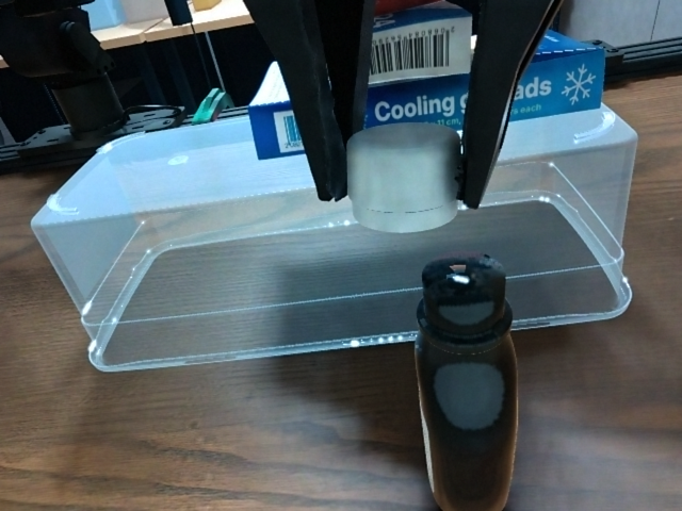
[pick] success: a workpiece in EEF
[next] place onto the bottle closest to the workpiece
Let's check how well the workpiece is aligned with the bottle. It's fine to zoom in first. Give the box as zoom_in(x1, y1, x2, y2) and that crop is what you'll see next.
zoom_in(280, 80, 580, 380)
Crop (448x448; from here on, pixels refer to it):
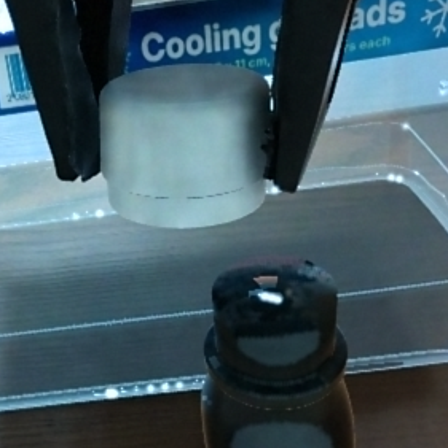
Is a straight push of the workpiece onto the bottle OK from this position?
No. Tilt the workpiece's tail end 3° to the left and 9° toward the viewer, pivoting on its lower end. Shift the workpiece 15.5 mm to the right and 2.5 mm toward the viewer. Then guide it straight on.
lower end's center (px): x=185, y=195
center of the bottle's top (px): x=273, y=290
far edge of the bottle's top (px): x=268, y=254
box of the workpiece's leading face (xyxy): [108, 167, 265, 229]
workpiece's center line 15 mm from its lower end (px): x=183, y=117
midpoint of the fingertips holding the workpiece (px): x=182, y=182
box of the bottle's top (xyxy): [211, 254, 338, 332]
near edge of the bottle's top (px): x=278, y=333
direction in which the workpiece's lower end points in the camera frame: [0.09, 0.88, 0.47]
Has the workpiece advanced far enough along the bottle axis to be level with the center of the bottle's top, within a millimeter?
no
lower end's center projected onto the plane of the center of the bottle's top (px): x=194, y=286
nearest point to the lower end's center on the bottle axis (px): x=272, y=196
